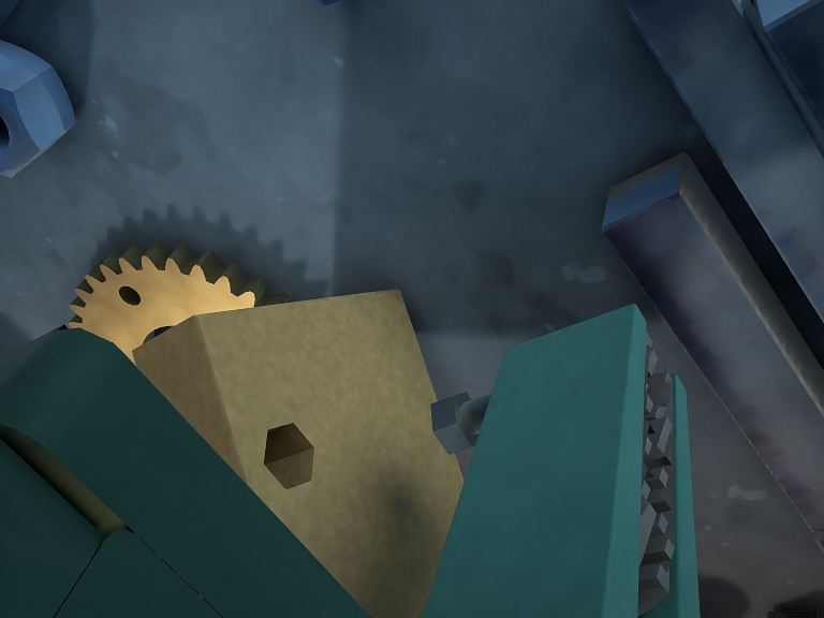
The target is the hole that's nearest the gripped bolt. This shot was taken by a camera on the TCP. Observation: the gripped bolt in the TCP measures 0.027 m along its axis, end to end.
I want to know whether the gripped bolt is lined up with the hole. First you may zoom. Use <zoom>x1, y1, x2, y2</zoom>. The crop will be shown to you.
<zoom>190, 228, 580, 618</zoom>
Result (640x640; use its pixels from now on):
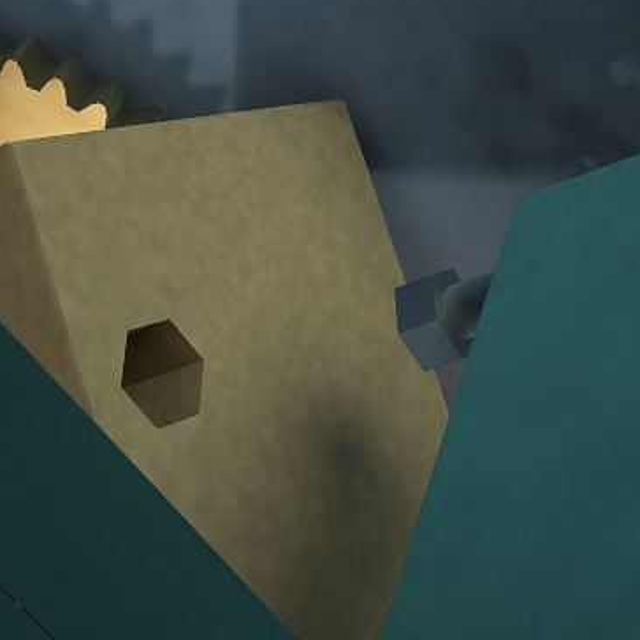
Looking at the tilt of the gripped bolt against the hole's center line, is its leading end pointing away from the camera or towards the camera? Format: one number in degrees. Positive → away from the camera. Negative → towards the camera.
-11.4
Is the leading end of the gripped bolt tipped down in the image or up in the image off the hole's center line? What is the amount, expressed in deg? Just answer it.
1.7° down
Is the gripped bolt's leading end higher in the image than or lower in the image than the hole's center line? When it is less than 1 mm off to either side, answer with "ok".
Lower
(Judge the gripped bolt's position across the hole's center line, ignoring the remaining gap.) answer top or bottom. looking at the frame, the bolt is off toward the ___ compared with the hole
bottom
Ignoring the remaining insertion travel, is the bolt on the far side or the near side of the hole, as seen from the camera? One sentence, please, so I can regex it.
It is on the far side.
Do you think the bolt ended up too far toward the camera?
No
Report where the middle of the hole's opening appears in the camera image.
(163, 373)
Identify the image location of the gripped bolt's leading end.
(420, 326)
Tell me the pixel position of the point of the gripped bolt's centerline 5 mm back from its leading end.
(457, 312)
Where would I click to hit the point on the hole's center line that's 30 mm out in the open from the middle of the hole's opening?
(345, 309)
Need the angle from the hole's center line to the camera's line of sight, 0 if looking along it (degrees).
40.9
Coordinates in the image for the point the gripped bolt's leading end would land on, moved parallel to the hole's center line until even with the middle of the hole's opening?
(256, 378)
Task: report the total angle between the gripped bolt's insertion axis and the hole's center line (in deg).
11.5
